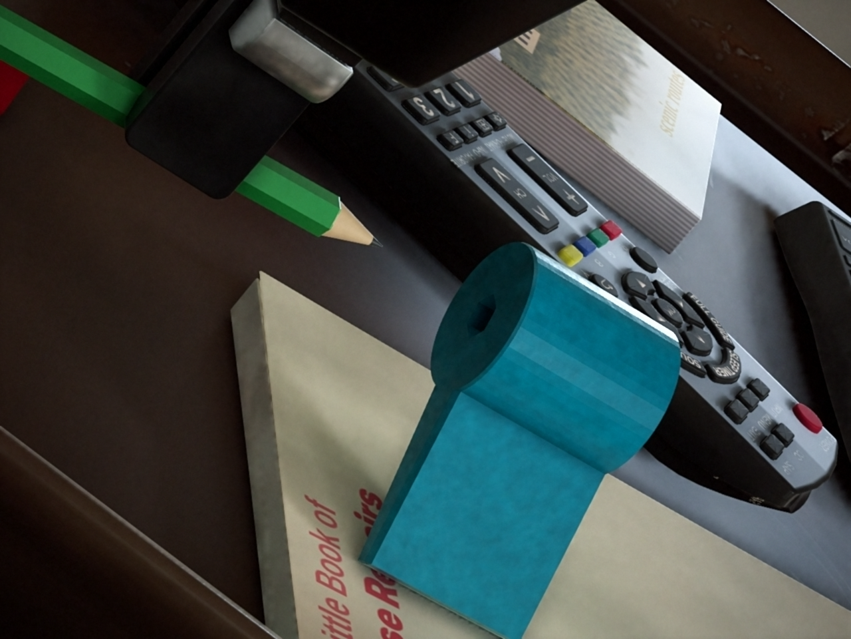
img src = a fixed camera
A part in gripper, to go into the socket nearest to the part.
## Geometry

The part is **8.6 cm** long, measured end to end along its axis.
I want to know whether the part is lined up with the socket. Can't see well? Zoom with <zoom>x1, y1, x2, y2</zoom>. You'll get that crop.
<zoom>200, 90, 550, 440</zoom>
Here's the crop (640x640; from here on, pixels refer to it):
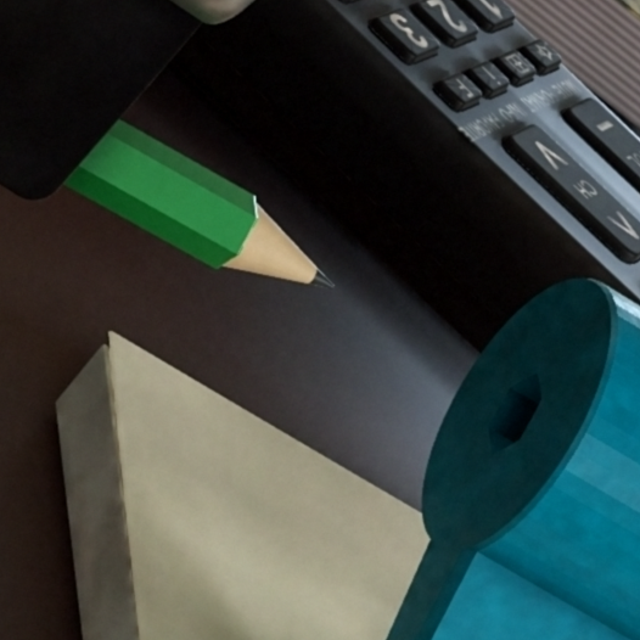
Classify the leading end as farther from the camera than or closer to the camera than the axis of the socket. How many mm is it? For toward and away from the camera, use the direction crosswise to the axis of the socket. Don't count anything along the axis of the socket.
1 mm closer
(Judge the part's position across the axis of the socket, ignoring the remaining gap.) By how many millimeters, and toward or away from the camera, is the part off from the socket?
1 mm toward the camera.
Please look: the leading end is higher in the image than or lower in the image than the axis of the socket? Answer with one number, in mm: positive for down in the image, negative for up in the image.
-2
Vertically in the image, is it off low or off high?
High
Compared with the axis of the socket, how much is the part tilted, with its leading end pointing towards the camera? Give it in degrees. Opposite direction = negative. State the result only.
0
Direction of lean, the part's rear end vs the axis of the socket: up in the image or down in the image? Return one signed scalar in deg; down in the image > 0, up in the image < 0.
1
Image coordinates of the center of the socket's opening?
[514, 413]
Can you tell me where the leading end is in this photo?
[333, 287]
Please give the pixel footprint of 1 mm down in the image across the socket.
10.3
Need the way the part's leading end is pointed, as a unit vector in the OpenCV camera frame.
[0.80, 0.45, 0.39]
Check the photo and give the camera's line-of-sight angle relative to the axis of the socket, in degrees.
66
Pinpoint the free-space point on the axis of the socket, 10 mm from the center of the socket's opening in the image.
[432, 365]
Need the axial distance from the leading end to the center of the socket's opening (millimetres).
23
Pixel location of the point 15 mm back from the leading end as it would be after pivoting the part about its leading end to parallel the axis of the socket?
[205, 211]
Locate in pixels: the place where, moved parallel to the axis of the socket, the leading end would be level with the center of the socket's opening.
[525, 400]
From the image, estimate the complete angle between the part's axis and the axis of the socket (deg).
1
